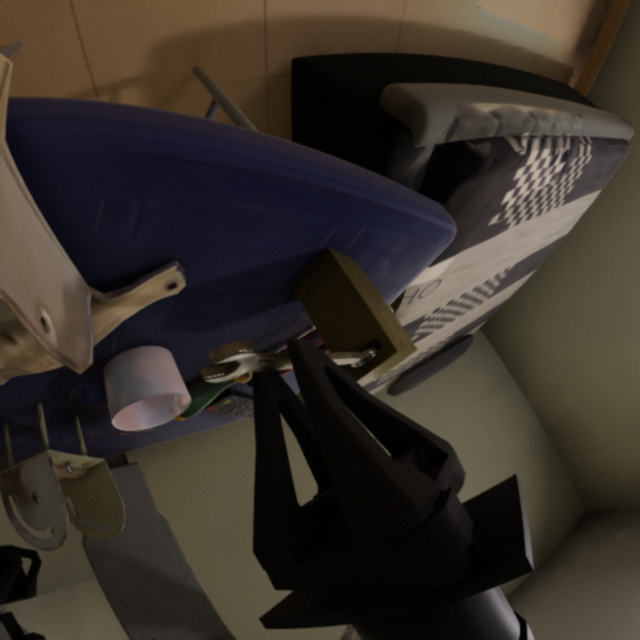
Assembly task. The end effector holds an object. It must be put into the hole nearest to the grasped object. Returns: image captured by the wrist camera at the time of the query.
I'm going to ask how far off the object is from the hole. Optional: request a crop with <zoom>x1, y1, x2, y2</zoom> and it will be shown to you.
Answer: <zoom>340, 280, 440, 380</zoom>
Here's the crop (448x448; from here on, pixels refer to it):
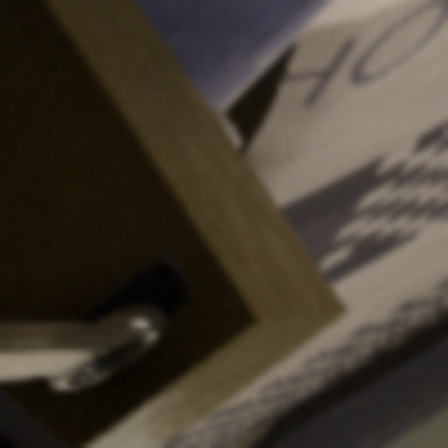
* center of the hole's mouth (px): [122, 317]
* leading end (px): [133, 346]
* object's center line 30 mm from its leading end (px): [31, 352]
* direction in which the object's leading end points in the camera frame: [0.56, 0.07, 0.83]
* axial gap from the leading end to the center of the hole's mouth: 1 mm
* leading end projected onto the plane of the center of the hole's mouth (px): [135, 345]
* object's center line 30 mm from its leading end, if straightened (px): [27, 356]
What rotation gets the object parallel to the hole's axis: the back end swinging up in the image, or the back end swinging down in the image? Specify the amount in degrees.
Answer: down, 1 degree
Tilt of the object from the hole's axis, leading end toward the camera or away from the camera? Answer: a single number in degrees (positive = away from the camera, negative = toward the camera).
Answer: 1
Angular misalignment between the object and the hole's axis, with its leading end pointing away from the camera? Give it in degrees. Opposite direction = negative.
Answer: 1
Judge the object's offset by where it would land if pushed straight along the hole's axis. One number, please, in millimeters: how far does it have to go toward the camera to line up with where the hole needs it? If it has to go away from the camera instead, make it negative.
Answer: -2 mm
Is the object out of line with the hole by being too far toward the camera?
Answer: Yes
